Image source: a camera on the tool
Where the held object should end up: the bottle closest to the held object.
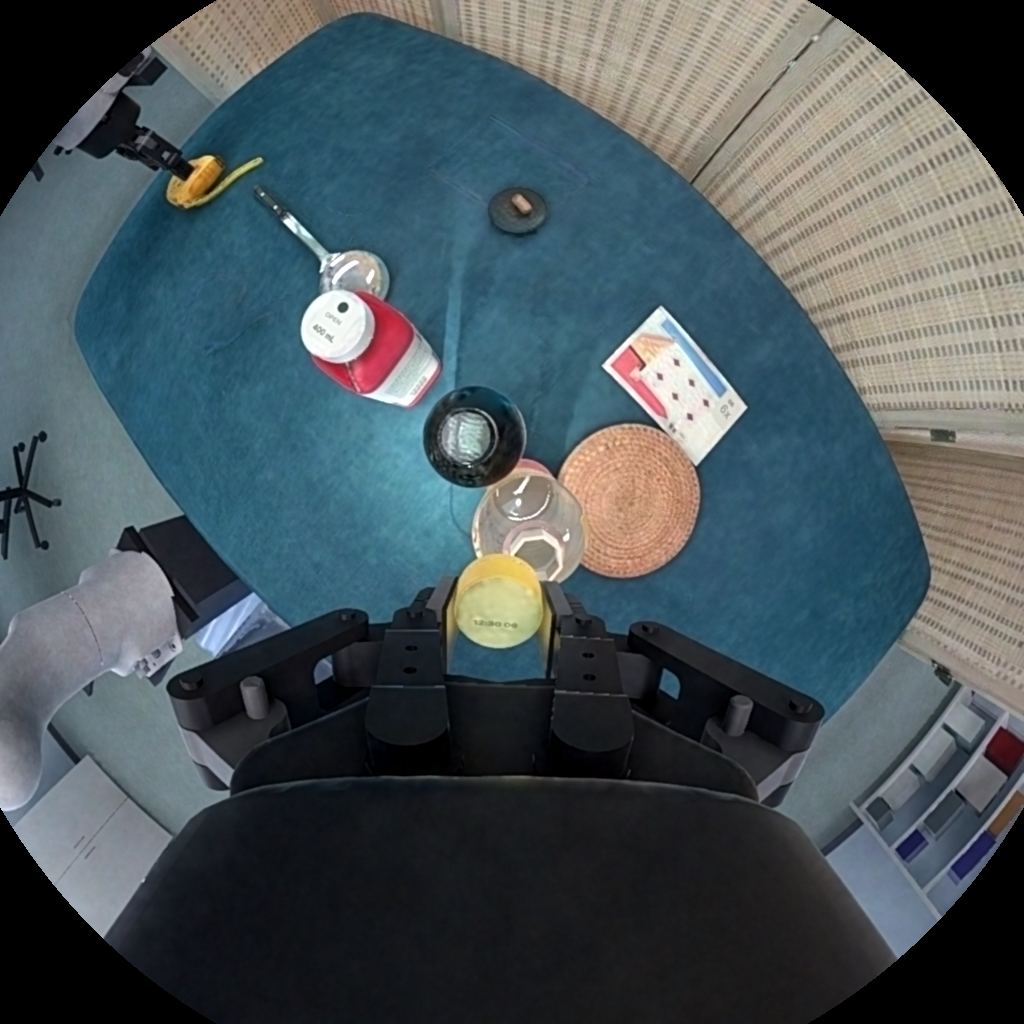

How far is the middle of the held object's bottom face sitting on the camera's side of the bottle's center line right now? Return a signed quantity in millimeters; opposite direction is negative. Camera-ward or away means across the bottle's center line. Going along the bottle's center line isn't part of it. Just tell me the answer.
2.3

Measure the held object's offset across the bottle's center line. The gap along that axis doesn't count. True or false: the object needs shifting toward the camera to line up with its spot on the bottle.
False

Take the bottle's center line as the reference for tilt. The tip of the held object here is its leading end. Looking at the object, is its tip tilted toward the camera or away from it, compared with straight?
toward

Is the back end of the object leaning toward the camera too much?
No

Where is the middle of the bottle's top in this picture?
(536, 561)

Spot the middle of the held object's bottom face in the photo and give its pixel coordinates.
(499, 589)

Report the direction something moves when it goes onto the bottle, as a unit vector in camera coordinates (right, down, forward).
[-0.01, -0.19, 0.98]

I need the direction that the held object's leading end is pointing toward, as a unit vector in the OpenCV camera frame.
[-0.01, -0.36, 0.93]

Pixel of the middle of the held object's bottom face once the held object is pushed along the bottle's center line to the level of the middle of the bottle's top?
(500, 559)

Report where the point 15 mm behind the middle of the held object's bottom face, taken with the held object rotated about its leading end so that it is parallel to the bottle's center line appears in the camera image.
(498, 605)
